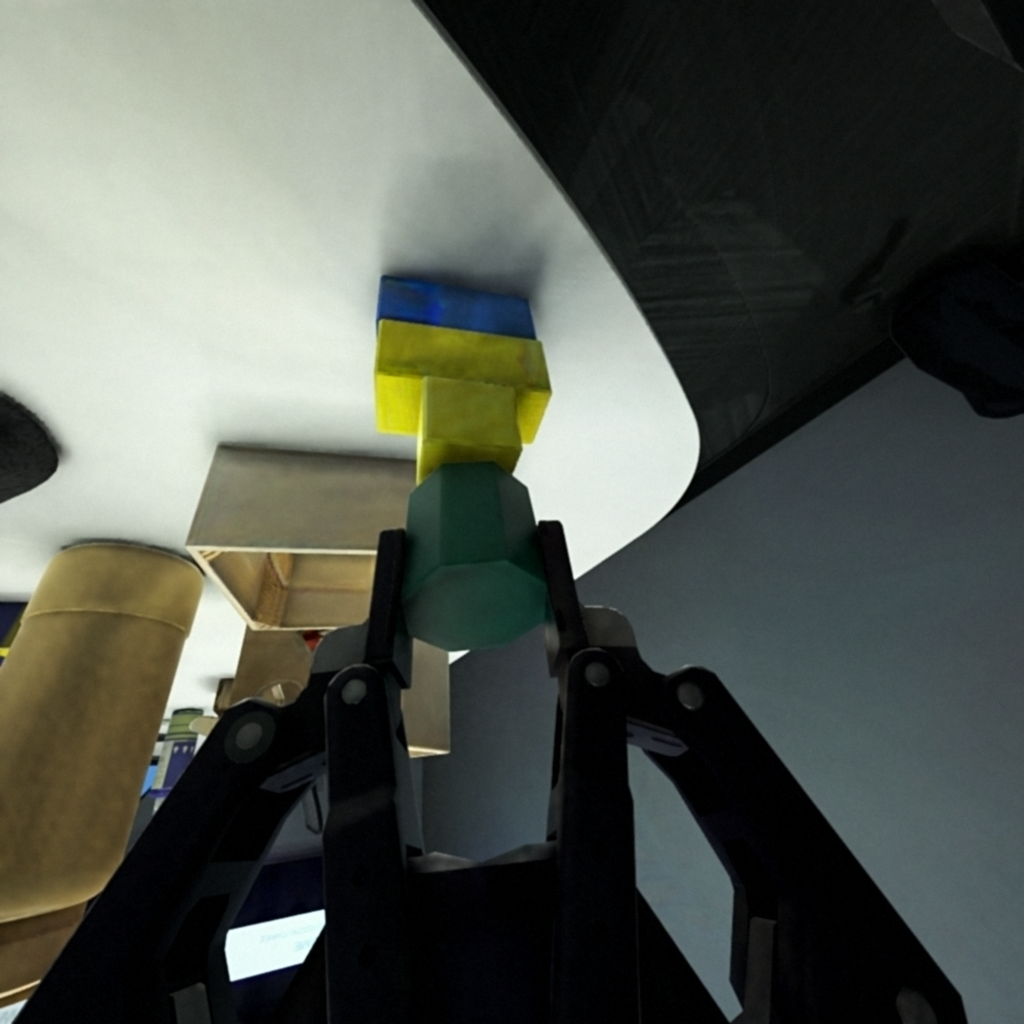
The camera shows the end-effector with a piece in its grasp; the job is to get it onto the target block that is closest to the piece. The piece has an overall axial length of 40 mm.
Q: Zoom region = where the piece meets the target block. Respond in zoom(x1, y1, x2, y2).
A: zoom(320, 410, 680, 770)
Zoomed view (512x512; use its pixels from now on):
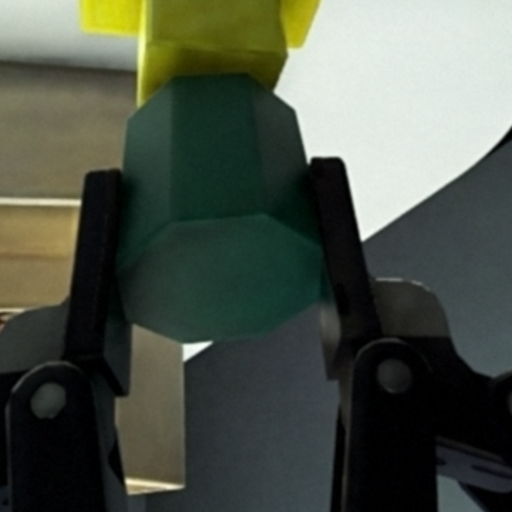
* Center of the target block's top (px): x=209, y=91
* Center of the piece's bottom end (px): x=212, y=140
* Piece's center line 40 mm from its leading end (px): x=221, y=285
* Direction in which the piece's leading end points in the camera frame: [-0.11, -0.66, 0.75]
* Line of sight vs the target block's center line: 54°
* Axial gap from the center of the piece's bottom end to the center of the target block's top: 8.8 mm
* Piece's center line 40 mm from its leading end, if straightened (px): x=221, y=314
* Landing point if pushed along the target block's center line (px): x=211, y=108

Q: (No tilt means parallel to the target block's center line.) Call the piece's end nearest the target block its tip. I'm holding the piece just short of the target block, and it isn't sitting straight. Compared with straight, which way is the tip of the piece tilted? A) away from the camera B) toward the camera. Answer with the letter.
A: A

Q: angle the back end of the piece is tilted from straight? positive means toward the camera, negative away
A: +17°

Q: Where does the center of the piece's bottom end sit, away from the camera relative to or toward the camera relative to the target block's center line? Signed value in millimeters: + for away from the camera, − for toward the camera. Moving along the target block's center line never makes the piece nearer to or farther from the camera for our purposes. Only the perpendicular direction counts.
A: +6.7

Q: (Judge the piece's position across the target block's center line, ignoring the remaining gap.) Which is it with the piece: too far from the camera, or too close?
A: Too far from the camera, 6.7 mm.
